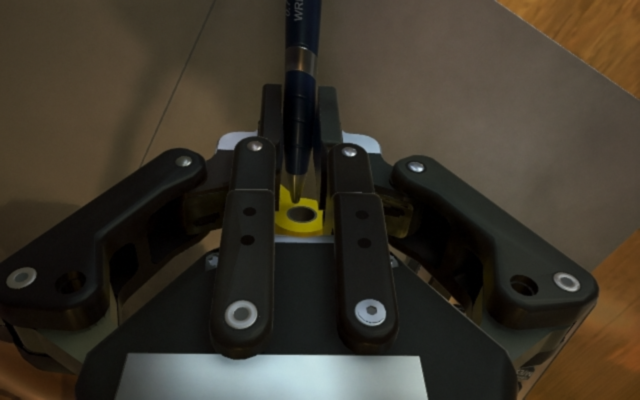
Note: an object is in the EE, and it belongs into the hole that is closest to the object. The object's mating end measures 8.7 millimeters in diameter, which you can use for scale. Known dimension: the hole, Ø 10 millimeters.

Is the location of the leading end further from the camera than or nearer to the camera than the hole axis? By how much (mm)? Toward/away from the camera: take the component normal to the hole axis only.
4 mm further
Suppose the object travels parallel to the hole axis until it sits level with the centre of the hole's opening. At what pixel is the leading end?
(295,208)
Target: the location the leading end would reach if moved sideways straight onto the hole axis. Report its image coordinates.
(302,207)
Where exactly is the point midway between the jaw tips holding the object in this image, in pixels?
(298,111)
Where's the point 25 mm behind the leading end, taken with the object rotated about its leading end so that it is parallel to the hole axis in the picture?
(298,143)
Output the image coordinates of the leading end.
(295,201)
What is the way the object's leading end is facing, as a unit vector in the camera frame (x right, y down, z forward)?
[-0.06, 0.81, 0.59]
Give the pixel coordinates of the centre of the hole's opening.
(301,214)
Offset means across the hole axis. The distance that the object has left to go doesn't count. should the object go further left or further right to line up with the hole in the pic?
further right
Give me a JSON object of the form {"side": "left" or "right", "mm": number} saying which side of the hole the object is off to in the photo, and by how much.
{"side": "left", "mm": 3}
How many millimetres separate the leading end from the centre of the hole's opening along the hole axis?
3 mm
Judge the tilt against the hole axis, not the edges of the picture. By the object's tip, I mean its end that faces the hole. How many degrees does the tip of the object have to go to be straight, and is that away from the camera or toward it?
4°, toward the camera
